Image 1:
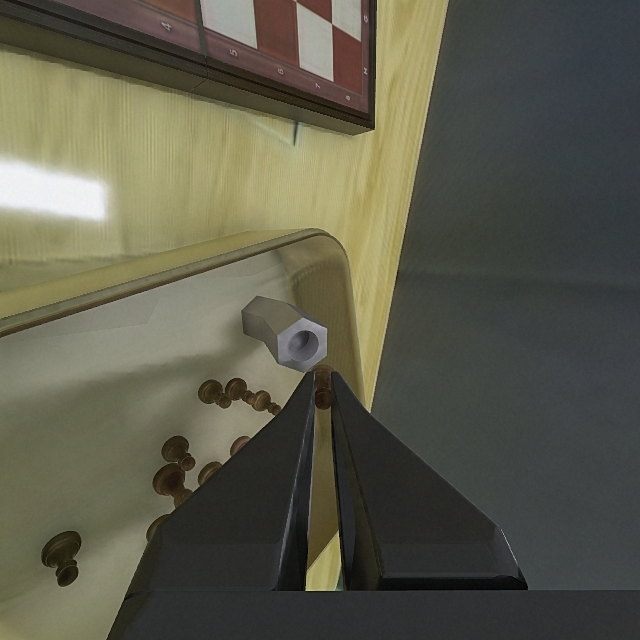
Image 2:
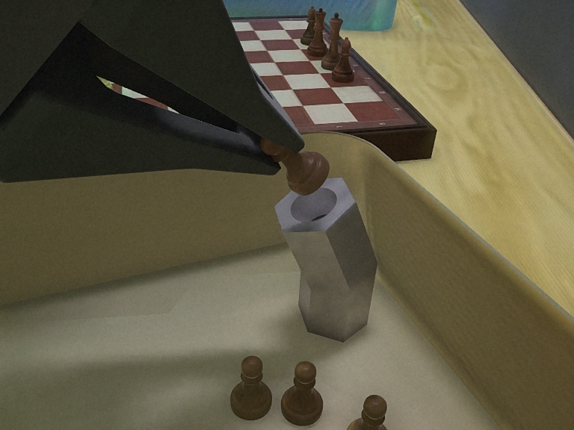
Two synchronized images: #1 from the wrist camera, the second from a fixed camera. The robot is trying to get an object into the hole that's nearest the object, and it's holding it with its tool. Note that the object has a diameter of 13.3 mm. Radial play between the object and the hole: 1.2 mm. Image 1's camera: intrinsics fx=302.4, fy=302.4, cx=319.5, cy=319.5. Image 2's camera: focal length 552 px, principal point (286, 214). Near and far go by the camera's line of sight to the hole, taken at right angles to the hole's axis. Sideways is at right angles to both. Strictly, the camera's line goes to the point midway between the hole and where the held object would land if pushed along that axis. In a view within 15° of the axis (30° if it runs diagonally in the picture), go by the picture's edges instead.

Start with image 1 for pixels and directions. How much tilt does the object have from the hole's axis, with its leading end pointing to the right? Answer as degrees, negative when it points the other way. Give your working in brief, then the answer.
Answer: Leading end at (322, 377)
20 mm back along its center line: (322, 405)
If it were straight, that would be at (343, 402)
The difference has a component of 17.8 px to the left
At about 2.73 px/mm, that's 17.8 / 2.73 = 6.5 mm
Its tail end leans asin(6.5 / 20) = 19° that way, so its leading end points to the right
Final answer: 19
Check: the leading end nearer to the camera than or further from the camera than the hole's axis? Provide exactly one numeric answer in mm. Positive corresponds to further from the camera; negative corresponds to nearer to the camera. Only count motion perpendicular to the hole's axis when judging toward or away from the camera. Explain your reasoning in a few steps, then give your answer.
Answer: Image 1: leading end at (322, 377), hole at (303, 346)
Image 2: leading end at (312, 177), hole at (313, 204)
Let g be the gap along the axis, d the offset away from image 1's camera, and s the offset to the right in image 1
s ≈ -2.9 mm
In image 1 it looks 15.5 mm out along the axis: 0.5 g + 0.86 d + 0.02 s = 15.5
In image 2 it looks 7.3 mm out along the axis: 0.78 g - 0.5 d + 0.38 s = 7.3
Solving: g = 16.3 mm, d = 8.6 mm
Final answer: 8.6
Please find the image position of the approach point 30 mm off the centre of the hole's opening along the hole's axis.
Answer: (330, 375)
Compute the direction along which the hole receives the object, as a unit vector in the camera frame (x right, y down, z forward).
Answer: [-0.39, -0.29, 0.87]
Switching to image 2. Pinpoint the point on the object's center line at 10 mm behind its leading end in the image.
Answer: (289, 158)
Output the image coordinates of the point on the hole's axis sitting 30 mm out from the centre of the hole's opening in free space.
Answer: (281, 129)
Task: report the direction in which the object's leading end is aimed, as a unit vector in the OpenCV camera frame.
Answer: [0.67, 0.48, 0.57]
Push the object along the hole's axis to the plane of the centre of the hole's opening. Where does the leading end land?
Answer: (328, 216)
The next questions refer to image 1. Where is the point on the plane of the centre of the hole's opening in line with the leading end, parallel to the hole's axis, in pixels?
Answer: (308, 361)
